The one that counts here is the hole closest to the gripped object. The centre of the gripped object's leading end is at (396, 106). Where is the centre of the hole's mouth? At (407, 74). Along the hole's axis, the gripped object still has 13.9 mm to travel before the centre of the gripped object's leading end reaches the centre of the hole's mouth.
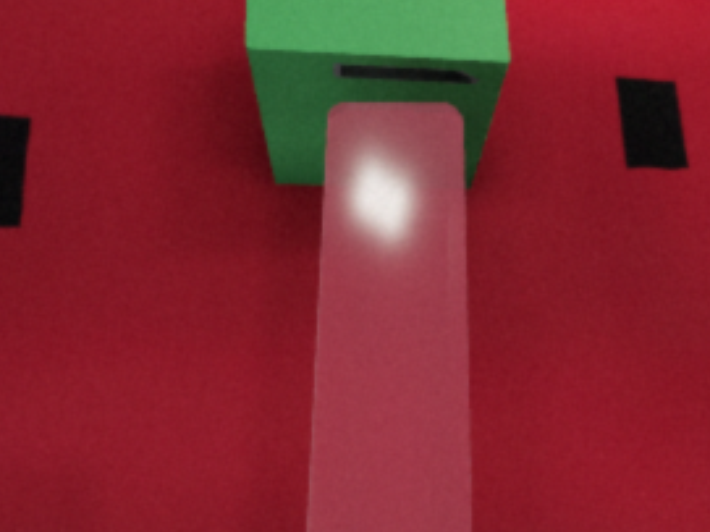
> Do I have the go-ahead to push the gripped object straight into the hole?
Not yet. Tilt the gripped object's rear end 3° right and 3° to the far side, pivoting on its leading end. Twist it 6° clockwise, as seen from its rear end. Move the gripped object 3 mm right and 4 mm to the far side. Then guide it straight in.
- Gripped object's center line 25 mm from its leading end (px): (395, 189)
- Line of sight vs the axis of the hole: 44°
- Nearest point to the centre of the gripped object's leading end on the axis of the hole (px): (409, 119)
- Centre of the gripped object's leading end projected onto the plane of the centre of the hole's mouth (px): (394, 60)
